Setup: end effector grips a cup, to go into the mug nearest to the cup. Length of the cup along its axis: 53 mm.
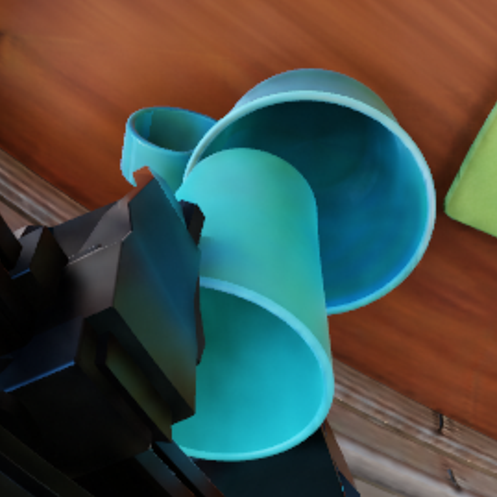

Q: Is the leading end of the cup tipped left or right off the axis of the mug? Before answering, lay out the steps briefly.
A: Leading end at [248, 207]
50 mm back along its center line: [204, 367]
If it were straight, that would be at [216, 355]
The difference has a component of 10.9 px left
At about 6.26 px/mm, that's 10.9 / 6.26 = 1.7 mm
Its back end leans asin(1.7 / 50) = 2° that way, so its leading end points right
=> Right

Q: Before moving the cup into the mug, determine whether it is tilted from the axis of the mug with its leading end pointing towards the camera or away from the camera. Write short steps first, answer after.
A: If it were straight, the cup would be seen about 29° from end-on
It's seen about 33° from end-on
Its back end leans 33 - 29 = 4° away from the camera, so its leading end points towards the camera
=> Towards

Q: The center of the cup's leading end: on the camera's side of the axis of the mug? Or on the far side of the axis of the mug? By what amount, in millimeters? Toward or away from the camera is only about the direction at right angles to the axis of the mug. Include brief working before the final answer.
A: Leading end at [248, 207], mug at [307, 214]
Gap along the axis ≈ 4.1 mm
Pushed straight in, it lands at [250, 198]
Its miss has a component of 7.4 px towards the camera
Scale that way ≈ 3.89 px/mm
Offset = 7.4 / 3.89 = 1.9 mm
=> Camera's side, 1.9 mm
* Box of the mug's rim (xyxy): [188, 101, 427, 310]
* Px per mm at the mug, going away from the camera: 3.9
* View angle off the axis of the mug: 29 deg
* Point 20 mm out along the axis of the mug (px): [304, 262]
